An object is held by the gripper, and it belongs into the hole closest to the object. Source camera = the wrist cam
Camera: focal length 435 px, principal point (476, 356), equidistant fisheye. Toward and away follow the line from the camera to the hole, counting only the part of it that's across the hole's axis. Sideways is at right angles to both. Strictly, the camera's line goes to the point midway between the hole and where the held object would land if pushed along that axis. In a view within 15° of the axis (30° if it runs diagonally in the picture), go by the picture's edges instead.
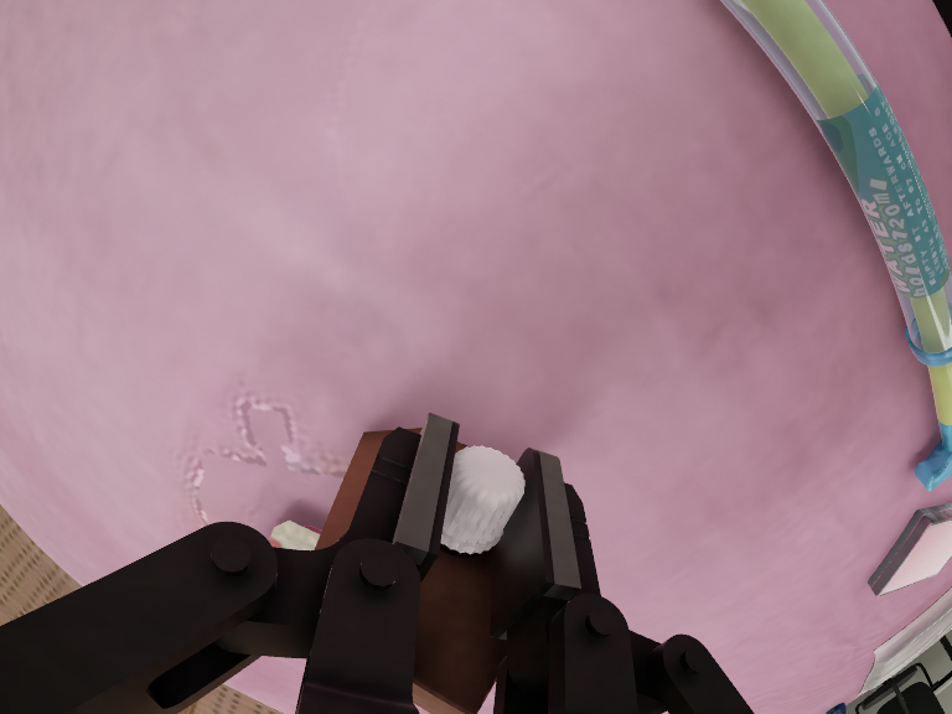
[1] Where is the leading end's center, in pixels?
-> (463, 522)
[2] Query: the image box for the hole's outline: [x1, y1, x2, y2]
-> [422, 492, 495, 557]
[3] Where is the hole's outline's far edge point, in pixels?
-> (476, 499)
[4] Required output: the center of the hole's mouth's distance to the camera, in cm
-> 10.8 cm
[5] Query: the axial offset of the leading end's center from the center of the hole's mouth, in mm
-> 9.0 mm
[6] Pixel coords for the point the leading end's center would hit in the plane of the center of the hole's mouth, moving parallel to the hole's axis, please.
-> (451, 540)
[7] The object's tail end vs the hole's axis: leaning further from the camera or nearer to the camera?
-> Further
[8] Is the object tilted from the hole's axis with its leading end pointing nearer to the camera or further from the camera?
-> Nearer
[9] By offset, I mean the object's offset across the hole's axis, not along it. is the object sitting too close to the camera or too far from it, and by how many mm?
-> too close to the camera, 5.3 mm
